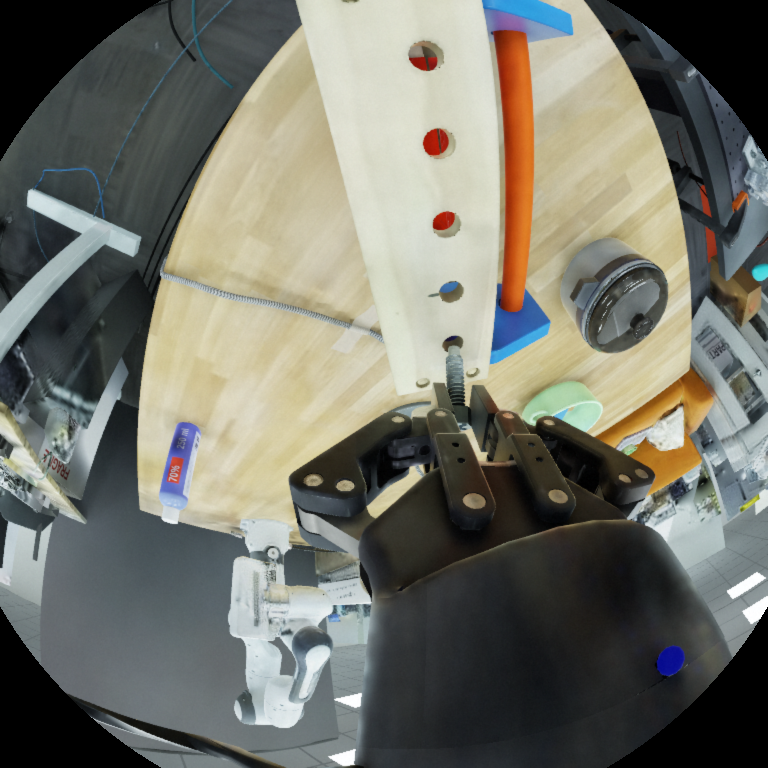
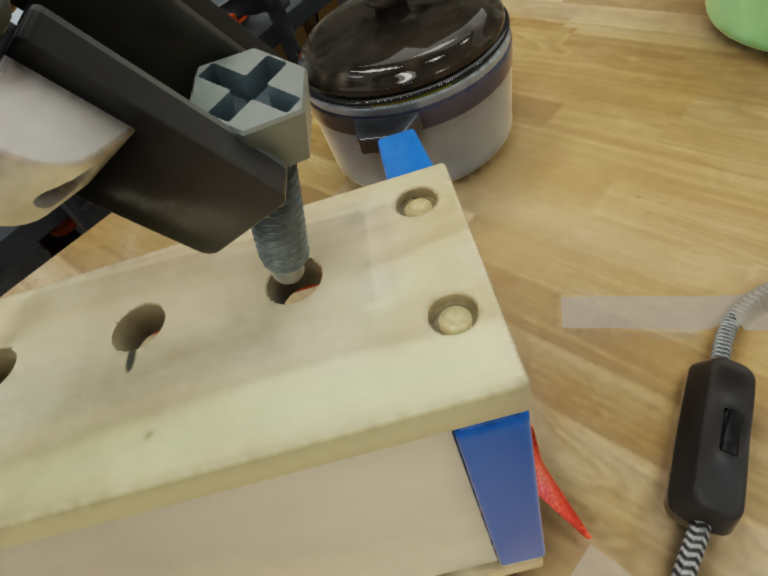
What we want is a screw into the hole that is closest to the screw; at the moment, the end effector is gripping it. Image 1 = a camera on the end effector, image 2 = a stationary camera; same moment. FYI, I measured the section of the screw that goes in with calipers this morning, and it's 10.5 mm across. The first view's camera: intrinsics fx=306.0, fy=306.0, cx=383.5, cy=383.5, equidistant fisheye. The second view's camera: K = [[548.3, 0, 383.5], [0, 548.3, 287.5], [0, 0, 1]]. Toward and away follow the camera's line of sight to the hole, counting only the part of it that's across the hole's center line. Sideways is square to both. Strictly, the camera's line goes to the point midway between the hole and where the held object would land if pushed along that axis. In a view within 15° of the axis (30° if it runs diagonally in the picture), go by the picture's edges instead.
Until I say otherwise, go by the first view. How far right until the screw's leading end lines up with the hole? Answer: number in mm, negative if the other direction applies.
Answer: 0.5
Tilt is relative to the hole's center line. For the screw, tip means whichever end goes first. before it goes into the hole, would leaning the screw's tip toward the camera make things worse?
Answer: yes
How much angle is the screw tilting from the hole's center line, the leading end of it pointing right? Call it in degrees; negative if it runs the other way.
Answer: 15
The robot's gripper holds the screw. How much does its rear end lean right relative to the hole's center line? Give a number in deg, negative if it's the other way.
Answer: -15
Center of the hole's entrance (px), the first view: (453,344)
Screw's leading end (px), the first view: (453,348)
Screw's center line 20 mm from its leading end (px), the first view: (455,376)
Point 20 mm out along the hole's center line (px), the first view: (461,366)
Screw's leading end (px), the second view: (288,271)
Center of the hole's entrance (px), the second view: (293,280)
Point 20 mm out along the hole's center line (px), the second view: (258,219)
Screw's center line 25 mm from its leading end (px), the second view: (273,201)
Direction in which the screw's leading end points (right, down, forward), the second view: [-0.03, 0.52, 0.86]
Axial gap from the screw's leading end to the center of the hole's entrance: 3.6 mm
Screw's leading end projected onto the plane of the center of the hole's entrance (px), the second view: (294,281)
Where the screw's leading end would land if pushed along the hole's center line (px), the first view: (452,344)
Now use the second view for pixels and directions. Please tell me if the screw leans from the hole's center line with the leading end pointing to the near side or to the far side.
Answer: Far side
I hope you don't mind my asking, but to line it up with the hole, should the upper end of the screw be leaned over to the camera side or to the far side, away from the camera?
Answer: Far side
